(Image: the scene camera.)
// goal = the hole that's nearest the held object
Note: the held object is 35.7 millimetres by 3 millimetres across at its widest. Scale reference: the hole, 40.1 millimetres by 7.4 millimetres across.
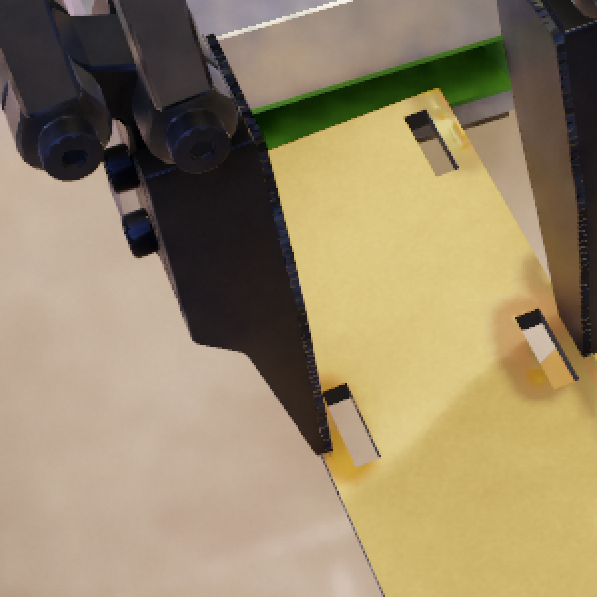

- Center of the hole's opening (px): (376, 101)
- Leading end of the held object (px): (321, 139)
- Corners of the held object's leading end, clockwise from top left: (198, 176), (438, 87), (441, 102), (203, 191)
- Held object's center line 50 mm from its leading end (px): (447, 386)
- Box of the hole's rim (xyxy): [234, 38, 514, 165]
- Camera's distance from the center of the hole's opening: 35.3 cm
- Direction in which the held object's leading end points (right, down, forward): [-0.34, -0.61, 0.72]
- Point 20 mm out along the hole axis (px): (417, 162)
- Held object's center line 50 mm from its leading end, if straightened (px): (426, 311)
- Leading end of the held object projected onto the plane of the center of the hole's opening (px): (315, 129)
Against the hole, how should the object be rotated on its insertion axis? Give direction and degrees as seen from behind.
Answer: Clockwise 4°
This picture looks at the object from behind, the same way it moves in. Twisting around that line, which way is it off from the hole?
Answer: Counterclockwise.
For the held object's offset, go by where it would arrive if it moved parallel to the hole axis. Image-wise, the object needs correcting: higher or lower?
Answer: Higher
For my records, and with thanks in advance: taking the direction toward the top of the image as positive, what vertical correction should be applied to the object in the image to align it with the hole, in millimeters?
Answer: +3 mm
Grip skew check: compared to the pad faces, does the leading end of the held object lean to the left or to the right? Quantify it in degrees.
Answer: 0°
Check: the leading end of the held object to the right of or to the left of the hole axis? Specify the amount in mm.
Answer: Left, 9 mm
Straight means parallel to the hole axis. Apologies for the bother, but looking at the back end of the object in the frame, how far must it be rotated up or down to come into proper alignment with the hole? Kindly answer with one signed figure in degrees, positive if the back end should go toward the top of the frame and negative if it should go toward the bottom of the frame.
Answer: +14°
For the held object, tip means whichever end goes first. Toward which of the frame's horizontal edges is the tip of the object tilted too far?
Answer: Toward the top edge
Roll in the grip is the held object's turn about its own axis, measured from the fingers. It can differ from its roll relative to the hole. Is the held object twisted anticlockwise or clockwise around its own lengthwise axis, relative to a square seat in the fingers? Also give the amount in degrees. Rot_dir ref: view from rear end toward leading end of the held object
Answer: Anticlockwise, 2°
